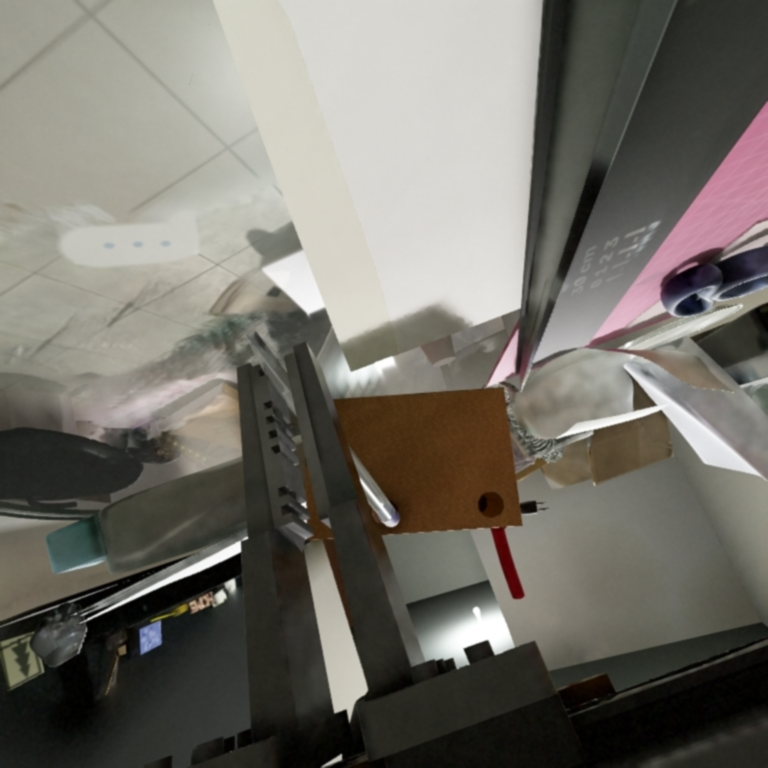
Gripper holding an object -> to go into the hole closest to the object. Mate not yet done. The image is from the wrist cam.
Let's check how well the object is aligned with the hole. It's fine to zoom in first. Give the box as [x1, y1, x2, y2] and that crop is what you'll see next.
[330, 480, 430, 580]
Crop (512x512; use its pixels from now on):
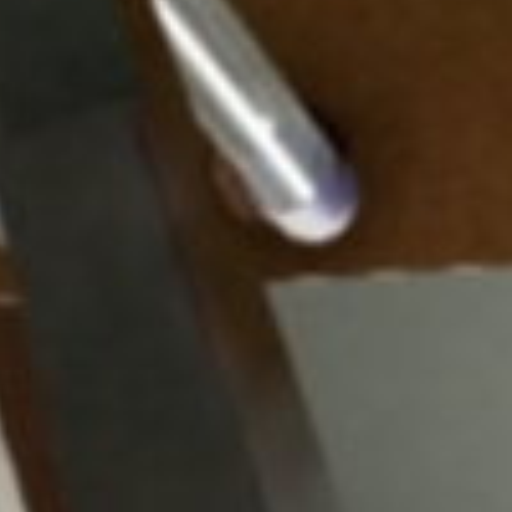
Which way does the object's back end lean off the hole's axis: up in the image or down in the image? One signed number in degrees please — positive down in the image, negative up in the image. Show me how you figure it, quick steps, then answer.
Leading end at [316, 198]
30 mm back along its center line: [226, 83]
If it were straight, that would be at [311, 221]
The difference has a component of 135.9 px up in the image
At about 13.11 px/mm, that's 135.9 / 13.11 = 10.4 mm
Its back end leans asin(10.4 / 30) = 20° that way, so its leading end points down in the image
=> -20
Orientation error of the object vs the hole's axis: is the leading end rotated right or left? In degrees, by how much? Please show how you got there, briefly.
Leading end at [316, 198]
30 mm back along its center line: [226, 83]
If it were straight, that would be at [311, 221]
The difference has a component of 86.3 px left
At about 12.61 px/mm, that's 86.3 / 12.61 = 6.8 mm
Its back end leans asin(6.8 / 30) = 13° that way, so its leading end points right
=> Right, 13 deg
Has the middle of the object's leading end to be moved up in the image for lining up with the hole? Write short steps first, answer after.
Leading end at [316, 198], hole at [281, 163]
Gap along the axis ≈ 2.6 mm
Pushed straight in, it lands at [316, 196]
Its miss has a component of 32.5 px down in the image
Scale that way ≈ 11.29 px/mm
Offset = 32.5 / 11.29 = 2.9 mm
=> Yes
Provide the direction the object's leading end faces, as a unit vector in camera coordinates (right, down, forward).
[0.26, 0.55, 0.79]
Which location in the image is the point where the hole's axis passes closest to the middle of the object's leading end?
[280, 165]
